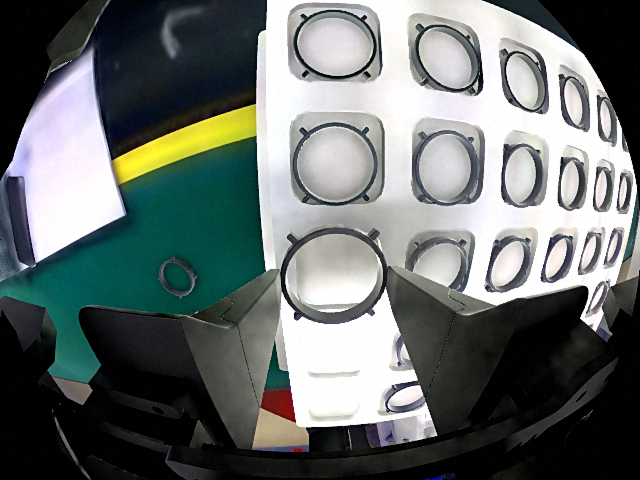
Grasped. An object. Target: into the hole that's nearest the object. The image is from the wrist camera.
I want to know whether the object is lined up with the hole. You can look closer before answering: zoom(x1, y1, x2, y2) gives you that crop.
zoom(160, 70, 430, 340)
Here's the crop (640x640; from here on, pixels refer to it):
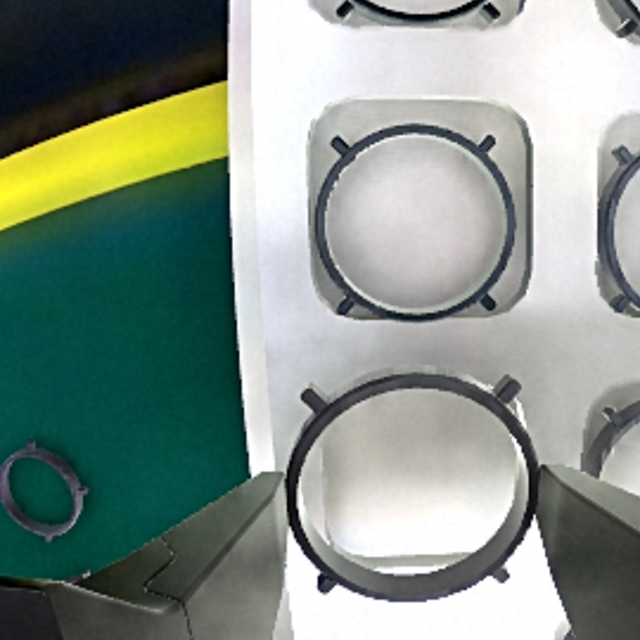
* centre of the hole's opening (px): [423, 482]
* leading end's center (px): [411, 482]
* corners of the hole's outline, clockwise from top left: [315, 387], [528, 381], [514, 561], [326, 570]
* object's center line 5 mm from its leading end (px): [413, 494]
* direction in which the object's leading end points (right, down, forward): [-0.05, -0.31, 0.95]
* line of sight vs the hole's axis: 27 degrees
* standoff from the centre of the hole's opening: 38.6 mm
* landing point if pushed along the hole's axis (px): [397, 413]
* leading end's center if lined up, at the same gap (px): [442, 565]

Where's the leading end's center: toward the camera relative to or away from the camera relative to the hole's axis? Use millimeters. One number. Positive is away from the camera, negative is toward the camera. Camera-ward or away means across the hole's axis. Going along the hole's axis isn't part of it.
-20.0

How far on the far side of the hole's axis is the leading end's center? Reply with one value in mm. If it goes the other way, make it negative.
-20.0

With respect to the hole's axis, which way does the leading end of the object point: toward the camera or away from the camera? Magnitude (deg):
away, 1 degree
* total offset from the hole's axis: 20.1 mm
